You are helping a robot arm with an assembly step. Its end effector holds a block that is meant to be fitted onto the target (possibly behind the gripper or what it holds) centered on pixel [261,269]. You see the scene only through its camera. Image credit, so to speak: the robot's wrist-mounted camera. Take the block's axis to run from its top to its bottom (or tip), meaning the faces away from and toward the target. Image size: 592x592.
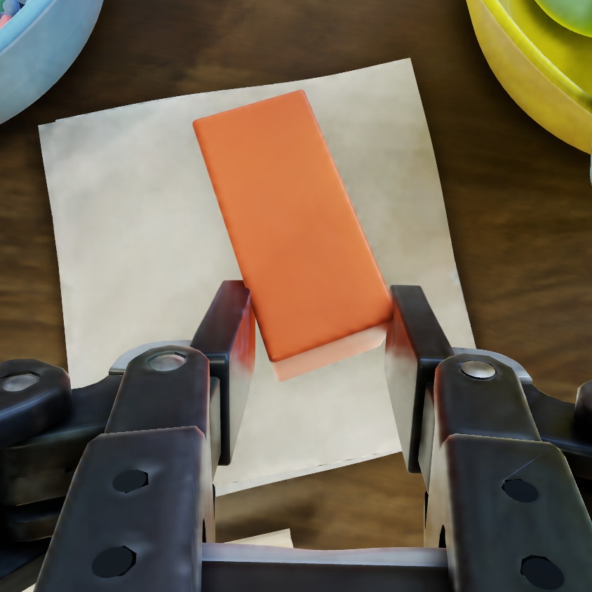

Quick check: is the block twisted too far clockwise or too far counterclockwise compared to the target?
counterclockwise
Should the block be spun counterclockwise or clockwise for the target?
Clockwise
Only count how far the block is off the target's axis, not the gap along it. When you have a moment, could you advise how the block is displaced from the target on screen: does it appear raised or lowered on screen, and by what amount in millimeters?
Lowered, 0.7 mm
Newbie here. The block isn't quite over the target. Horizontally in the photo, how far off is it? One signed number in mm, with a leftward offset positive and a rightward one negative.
-10.1 mm
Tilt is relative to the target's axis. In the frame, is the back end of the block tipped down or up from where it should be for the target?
up
